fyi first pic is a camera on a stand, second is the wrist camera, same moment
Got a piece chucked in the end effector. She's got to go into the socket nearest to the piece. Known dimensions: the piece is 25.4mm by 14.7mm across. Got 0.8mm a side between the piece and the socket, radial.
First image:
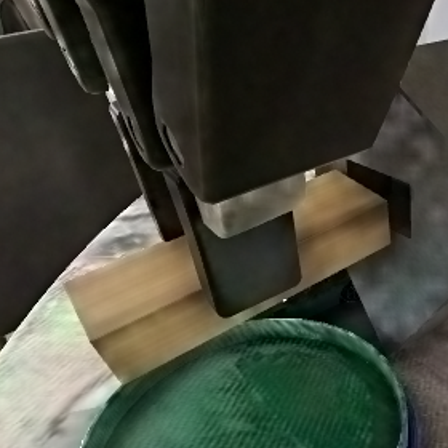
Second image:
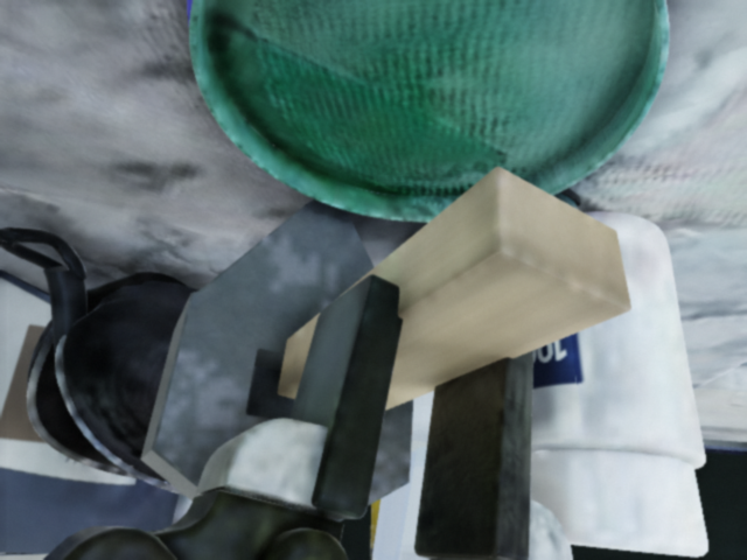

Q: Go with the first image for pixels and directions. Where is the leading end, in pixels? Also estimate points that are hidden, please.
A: (363,205)
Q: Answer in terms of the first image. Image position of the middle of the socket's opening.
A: (377,198)
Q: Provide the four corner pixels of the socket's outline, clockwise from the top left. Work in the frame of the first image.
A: (346,158), (410,184), (411,239), (351,209)
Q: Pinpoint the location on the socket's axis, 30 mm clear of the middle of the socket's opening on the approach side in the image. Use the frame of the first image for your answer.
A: (288,235)
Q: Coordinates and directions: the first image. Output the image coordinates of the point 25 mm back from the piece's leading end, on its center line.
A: (289,240)
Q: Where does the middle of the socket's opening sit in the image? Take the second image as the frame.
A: (304,390)
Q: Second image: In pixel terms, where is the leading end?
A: (327,379)
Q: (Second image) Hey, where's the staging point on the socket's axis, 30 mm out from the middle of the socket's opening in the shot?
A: (354,364)
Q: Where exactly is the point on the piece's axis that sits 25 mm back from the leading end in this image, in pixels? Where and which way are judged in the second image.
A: (378,349)
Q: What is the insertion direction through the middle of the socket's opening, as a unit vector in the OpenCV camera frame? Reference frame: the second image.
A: [-0.44, 0.35, 0.83]
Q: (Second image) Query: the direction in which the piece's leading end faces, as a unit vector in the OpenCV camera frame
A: [-0.51, 0.41, 0.76]
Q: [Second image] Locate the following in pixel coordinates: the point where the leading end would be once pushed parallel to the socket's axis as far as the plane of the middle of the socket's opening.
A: (325,380)
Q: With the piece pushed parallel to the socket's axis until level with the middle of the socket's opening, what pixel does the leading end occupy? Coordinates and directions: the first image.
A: (367,204)
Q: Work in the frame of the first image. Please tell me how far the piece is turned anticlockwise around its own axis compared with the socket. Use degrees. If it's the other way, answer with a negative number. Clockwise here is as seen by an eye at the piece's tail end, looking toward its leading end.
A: -3
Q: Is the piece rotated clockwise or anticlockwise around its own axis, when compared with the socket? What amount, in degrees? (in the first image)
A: 3° clockwise
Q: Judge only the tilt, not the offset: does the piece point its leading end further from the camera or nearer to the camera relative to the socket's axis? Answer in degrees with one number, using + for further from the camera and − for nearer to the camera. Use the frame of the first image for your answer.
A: -6
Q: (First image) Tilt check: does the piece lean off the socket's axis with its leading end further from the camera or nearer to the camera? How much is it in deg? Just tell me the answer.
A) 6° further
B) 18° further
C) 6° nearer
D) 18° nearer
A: C
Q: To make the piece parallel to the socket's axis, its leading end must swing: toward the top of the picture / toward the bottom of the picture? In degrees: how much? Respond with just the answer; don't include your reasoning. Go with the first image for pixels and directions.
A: 2° down
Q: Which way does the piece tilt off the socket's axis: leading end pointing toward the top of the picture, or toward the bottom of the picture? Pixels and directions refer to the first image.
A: up
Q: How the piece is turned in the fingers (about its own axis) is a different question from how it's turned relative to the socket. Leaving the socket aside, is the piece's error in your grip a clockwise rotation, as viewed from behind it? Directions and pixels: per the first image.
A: No
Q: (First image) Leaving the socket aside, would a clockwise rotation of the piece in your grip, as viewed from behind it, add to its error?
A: No
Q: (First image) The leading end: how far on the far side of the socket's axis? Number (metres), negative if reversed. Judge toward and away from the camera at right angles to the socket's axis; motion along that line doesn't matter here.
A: 0.0063
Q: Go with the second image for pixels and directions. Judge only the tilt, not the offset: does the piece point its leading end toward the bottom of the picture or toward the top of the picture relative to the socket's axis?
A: down
